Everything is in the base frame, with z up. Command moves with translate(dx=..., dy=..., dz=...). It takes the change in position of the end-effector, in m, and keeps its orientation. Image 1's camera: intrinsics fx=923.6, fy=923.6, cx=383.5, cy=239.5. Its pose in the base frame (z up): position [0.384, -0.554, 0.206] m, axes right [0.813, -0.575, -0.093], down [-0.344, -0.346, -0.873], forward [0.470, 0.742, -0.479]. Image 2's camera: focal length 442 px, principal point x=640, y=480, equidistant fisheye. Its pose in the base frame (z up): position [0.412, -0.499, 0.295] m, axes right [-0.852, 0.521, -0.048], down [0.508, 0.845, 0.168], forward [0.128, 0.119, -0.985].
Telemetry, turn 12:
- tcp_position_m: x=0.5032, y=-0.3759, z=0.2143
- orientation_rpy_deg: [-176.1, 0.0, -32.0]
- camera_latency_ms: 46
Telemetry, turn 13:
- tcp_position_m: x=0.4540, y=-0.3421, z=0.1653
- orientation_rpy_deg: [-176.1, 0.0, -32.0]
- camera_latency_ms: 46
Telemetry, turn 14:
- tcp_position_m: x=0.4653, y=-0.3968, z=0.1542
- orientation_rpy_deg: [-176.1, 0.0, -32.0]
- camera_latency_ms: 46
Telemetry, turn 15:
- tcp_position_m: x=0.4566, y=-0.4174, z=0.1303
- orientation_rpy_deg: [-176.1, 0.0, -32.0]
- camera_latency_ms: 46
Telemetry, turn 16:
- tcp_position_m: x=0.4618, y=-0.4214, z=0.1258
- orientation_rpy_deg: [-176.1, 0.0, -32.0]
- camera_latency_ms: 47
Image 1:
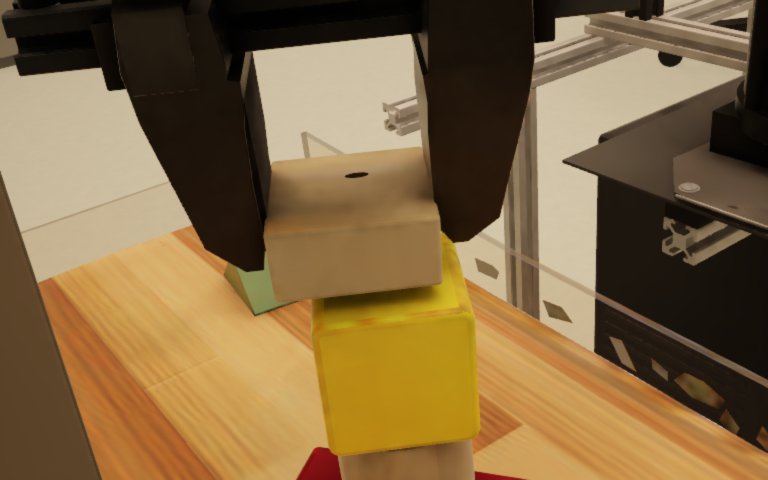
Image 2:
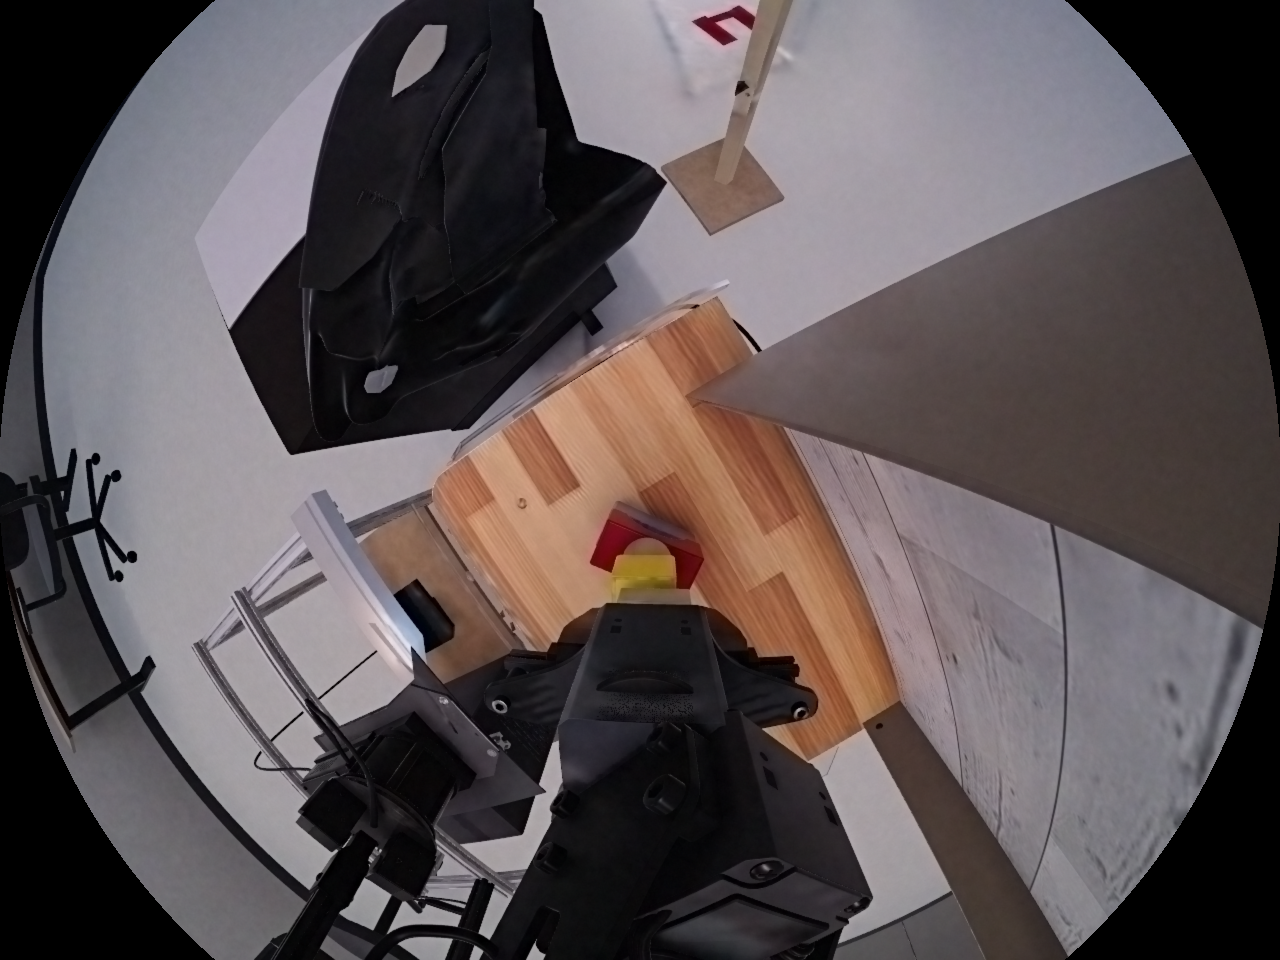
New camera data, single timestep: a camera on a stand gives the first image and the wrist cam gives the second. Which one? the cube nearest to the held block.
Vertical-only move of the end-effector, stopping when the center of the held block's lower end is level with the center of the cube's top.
translate(dx=0.0000, dy=0.0000, dz=-0.0034)
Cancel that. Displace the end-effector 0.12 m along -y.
translate(dx=0.0000, dy=-0.1200, dz=0.0000)
